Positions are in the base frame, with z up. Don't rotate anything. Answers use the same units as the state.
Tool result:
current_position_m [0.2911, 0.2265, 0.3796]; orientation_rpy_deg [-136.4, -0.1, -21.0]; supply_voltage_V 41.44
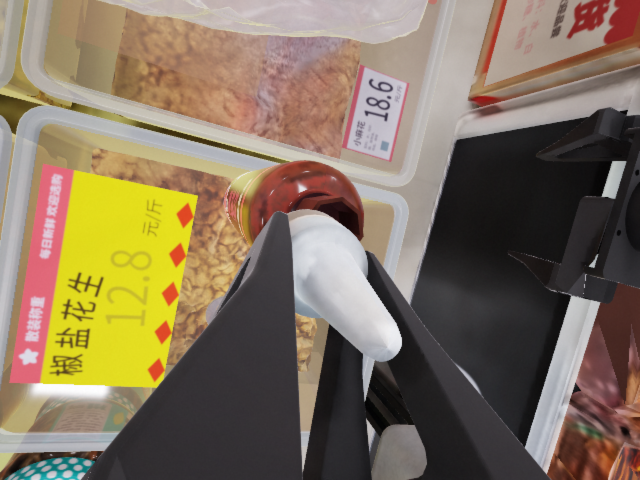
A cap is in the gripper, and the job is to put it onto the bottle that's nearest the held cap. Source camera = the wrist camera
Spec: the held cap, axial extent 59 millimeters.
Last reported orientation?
[-136.4, -0.1, -21.0]
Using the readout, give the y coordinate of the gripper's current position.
0.2265
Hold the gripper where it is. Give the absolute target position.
[0.2911, 0.2265, 0.3796]
